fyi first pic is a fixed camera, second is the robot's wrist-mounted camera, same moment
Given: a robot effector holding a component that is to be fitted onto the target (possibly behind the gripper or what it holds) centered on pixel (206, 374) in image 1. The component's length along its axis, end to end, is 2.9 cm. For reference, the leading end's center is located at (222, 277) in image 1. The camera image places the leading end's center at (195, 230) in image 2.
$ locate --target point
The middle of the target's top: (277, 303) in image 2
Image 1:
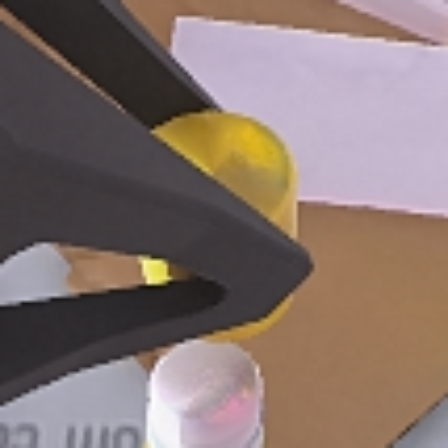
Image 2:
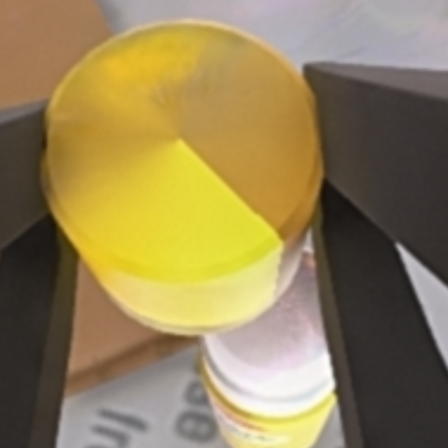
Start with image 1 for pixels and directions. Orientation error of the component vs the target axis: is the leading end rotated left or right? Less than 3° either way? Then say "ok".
Right
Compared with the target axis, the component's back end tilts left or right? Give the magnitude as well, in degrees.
4.4° left
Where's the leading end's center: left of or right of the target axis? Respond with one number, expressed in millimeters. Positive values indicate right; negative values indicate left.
2.3
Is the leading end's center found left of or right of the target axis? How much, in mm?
2.3 mm right
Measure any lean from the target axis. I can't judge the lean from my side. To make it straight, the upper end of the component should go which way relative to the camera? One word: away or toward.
away
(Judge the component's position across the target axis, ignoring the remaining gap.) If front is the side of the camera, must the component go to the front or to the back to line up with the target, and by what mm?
To the front, 10.7 mm.
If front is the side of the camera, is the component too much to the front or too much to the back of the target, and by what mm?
Too much to the back, 10.7 mm.
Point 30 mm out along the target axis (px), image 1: (207, 277)
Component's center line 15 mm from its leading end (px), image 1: (216, 227)
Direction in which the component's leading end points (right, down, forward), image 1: [-0.03, 0.50, 0.87]
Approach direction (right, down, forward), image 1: [-0.11, 0.54, 0.84]
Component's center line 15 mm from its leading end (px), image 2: (188, 190)
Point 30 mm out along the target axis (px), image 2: (281, 221)
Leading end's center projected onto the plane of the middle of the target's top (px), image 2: (203, 269)
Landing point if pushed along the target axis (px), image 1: (220, 324)
